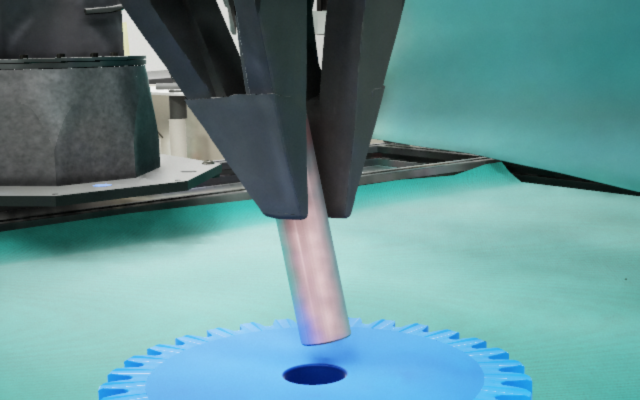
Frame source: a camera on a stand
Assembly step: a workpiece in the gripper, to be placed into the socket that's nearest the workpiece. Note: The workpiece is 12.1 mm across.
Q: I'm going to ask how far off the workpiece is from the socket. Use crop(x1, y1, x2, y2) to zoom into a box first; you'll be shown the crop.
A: crop(160, 130, 430, 400)
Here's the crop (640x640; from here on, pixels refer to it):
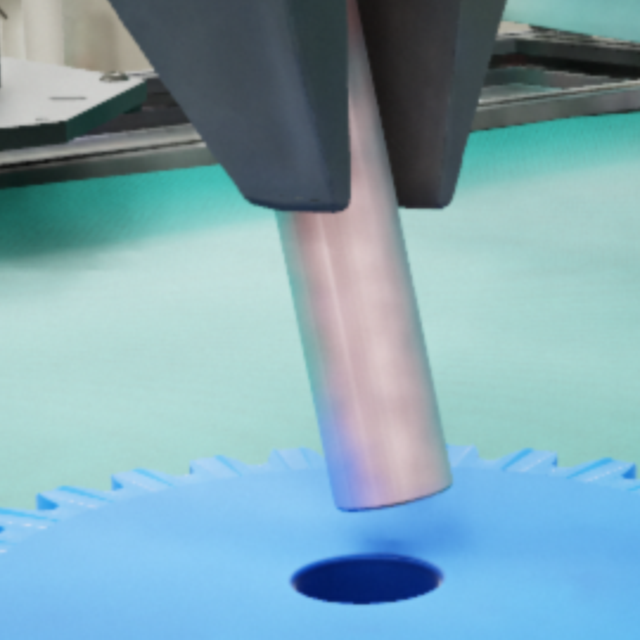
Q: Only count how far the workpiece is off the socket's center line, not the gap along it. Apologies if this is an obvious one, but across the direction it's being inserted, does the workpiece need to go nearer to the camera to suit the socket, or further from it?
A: nearer
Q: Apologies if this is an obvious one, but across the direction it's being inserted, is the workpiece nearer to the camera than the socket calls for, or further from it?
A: further
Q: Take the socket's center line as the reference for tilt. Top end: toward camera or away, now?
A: away
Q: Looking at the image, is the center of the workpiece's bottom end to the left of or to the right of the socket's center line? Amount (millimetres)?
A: Right, 3 mm
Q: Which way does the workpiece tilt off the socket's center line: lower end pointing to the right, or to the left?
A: Right
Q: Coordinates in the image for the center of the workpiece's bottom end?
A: (394, 497)
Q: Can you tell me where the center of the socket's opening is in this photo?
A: (367, 577)
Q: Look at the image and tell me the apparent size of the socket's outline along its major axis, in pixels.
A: 144 px
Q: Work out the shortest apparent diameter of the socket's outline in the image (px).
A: 47 px
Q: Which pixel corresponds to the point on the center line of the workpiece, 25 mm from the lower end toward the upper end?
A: (344, 250)
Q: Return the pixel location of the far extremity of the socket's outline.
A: (366, 554)
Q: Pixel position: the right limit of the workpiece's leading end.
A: (454, 484)
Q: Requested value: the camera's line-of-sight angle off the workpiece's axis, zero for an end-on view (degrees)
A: 80.6°
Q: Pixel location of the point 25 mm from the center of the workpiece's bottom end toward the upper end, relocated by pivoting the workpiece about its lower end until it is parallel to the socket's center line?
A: (388, 250)
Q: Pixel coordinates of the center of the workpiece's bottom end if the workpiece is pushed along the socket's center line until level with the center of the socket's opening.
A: (396, 552)
